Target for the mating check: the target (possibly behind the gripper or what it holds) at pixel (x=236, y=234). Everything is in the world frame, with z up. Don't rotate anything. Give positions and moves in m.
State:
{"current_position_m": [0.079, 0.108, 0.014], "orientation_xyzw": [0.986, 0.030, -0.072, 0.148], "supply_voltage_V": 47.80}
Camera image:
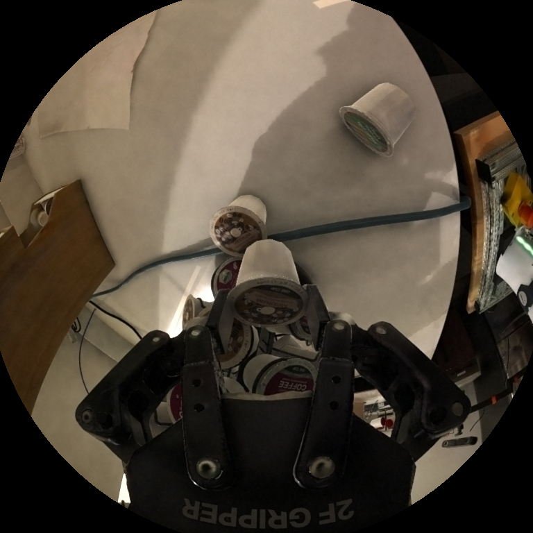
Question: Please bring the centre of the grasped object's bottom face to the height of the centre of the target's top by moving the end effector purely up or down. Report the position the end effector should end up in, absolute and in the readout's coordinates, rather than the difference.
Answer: [0.079, 0.108, -0.003]
